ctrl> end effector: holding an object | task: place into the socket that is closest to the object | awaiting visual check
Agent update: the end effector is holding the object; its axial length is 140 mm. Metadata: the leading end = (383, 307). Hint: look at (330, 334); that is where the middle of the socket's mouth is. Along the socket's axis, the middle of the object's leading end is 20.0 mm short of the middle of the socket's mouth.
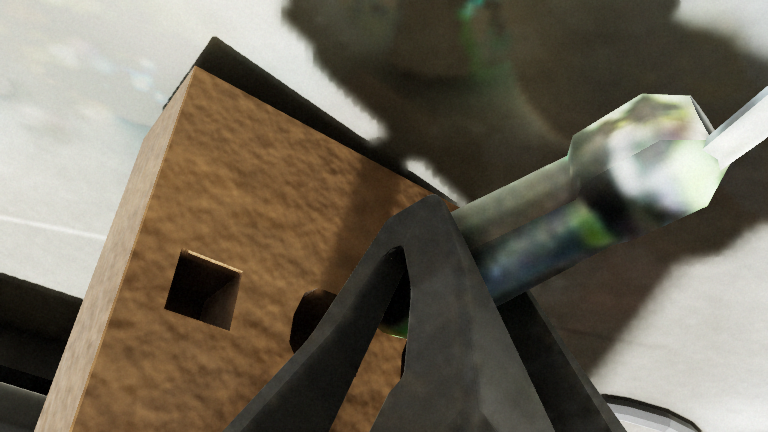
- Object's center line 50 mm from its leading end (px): (568, 201)
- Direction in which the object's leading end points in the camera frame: [-0.69, 0.48, 0.54]
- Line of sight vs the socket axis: 37.9 degrees
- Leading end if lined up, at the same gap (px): (378, 308)
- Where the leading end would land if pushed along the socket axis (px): (335, 333)
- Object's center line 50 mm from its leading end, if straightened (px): (554, 216)

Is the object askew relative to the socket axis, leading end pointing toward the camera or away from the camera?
Toward

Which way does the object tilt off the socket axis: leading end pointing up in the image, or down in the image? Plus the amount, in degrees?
Down, 1.5 degrees

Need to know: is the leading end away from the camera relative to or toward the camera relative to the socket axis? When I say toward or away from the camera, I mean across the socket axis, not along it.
Away
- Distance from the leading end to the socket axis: 1.7 mm
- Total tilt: 10.0 degrees
